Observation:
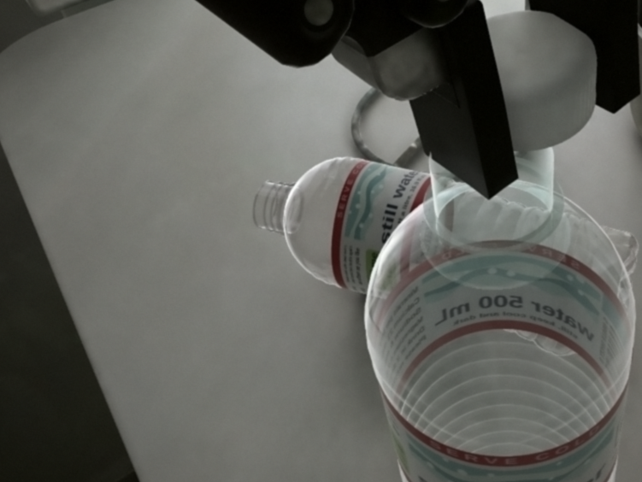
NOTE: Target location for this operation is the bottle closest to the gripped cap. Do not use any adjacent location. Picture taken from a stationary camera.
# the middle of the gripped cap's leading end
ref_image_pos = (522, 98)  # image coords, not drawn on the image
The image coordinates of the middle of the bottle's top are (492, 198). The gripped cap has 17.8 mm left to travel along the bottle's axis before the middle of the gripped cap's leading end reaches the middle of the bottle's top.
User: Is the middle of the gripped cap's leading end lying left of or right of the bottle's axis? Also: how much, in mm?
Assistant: 6.4 mm right

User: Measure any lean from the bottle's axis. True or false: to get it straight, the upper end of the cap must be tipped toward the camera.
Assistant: False

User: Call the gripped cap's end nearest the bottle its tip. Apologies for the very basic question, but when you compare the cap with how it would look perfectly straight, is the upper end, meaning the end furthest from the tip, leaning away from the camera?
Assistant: No

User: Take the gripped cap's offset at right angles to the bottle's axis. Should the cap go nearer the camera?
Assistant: Yes

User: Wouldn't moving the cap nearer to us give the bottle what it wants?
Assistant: Yes
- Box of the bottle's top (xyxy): [423, 153, 564, 251]
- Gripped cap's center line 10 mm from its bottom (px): (521, 59)
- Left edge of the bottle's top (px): (422, 200)
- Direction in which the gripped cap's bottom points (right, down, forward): [0.13, 0.63, 0.76]
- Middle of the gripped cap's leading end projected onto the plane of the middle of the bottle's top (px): (523, 167)
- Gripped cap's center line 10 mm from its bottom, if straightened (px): (522, 54)
